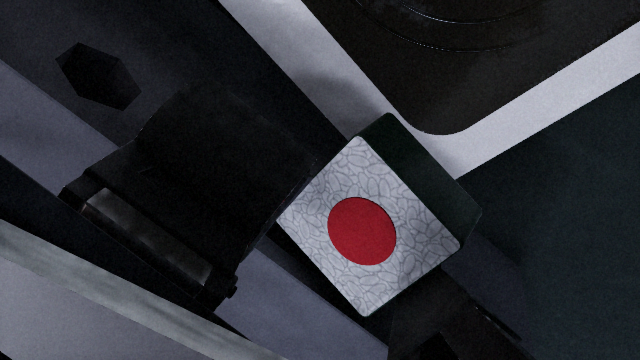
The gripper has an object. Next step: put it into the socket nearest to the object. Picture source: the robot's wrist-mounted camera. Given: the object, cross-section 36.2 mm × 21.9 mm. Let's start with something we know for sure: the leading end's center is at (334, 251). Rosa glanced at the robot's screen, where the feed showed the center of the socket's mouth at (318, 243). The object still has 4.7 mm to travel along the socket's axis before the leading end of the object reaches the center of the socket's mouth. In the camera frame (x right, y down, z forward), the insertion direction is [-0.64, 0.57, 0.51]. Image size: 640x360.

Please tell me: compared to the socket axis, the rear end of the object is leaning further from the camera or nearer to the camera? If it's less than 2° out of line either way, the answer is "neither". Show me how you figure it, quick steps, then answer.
If it were straight, the object would be seen about 56° from end-on
It's seen about 52° from end-on
Its rear end leans 56 - 52 = 4° nearer to the camera, so its leading end points further from the camera
Answer: nearer

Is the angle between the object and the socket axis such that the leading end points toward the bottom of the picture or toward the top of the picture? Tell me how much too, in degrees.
2° down

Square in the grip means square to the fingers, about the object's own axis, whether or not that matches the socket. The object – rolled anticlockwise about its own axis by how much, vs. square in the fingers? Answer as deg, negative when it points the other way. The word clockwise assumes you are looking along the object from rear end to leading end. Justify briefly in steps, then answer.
Across its leading end, its midline runs from (290, 203) to (378, 300)
Square in the fingers, that would run from (284, 211) to (383, 290)
So it's rolled about 14° clockwise
Answer: -14

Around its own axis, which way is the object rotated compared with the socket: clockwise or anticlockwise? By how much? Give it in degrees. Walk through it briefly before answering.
Across its leading end, its midline runs from (290, 203) to (378, 300)
Matched to the socket, that would run from (282, 215) to (384, 286)
So it's rolled about 20° clockwise
Answer: 20° clockwise

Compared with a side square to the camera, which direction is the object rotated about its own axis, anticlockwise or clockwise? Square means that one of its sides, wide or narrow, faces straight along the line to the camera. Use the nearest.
anticlockwise

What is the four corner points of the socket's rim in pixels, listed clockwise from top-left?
(276, 182), (369, 254), (361, 308), (257, 230)

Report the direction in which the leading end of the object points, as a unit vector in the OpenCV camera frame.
[-0.59, 0.59, 0.56]

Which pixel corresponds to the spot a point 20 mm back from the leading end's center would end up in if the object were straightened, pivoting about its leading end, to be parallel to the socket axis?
(384, 212)

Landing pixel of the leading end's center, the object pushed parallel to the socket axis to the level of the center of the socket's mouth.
(323, 260)
